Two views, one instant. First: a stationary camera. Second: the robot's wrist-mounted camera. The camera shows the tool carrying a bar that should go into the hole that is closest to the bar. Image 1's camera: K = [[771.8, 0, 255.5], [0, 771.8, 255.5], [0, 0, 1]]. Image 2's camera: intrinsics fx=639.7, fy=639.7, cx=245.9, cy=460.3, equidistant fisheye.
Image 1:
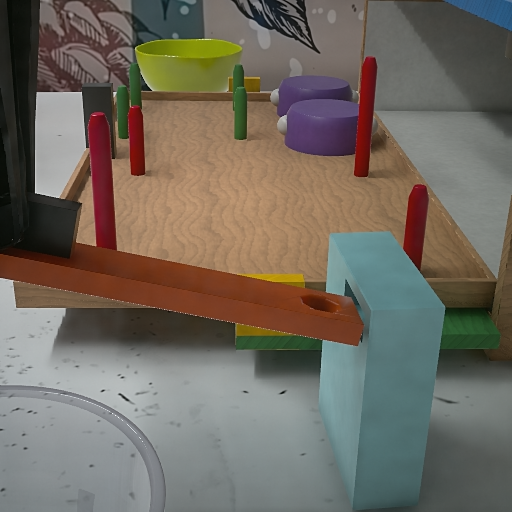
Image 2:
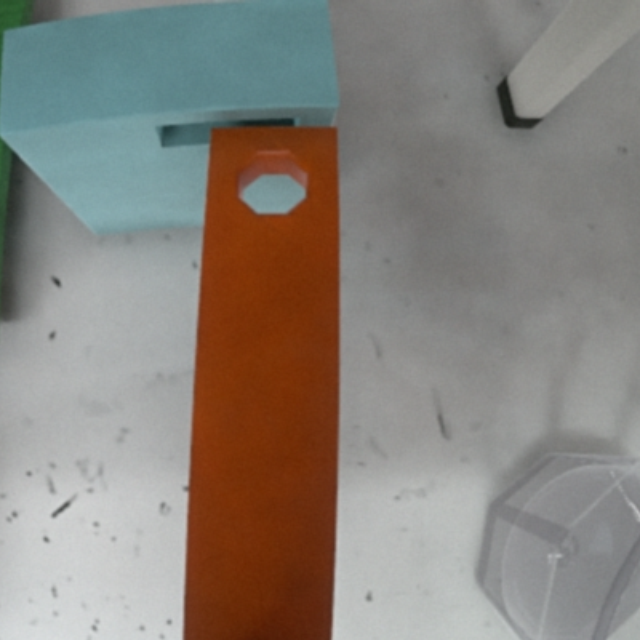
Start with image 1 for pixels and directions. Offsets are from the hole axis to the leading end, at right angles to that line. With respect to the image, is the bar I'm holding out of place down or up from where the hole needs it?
down

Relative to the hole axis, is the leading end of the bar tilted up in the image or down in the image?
down

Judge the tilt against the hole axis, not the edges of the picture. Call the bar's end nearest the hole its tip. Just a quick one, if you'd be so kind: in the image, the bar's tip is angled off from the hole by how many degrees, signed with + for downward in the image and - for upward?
+13°

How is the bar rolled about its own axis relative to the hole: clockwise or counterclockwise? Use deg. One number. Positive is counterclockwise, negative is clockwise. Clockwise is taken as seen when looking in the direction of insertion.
5

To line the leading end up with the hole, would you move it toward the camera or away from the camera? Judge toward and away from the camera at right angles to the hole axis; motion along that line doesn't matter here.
away

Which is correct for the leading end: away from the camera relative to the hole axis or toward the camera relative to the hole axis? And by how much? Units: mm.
toward, 8.1 mm

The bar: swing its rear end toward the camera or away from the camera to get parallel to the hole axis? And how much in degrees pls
away, 1 deg

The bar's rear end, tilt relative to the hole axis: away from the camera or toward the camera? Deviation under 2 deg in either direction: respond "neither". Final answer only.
neither

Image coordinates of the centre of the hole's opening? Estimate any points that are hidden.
(353, 309)

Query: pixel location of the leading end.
(354, 321)

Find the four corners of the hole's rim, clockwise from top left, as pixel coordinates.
(345, 278), (364, 314), (362, 343), (343, 305)

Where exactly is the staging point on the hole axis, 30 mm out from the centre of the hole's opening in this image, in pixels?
(268, 313)

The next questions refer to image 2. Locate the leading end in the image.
(275, 137)

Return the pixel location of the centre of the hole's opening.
(228, 132)

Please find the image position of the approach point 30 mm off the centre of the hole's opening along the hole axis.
(236, 278)

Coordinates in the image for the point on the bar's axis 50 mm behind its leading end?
(267, 384)

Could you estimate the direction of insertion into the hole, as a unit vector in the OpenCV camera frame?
[-0.06, -0.99, -0.11]

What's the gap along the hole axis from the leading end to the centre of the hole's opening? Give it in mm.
1.8 mm

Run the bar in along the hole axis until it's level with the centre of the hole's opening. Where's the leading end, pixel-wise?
(274, 129)

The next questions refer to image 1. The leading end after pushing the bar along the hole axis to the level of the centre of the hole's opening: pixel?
(360, 320)

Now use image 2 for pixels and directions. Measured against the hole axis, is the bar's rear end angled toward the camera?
yes
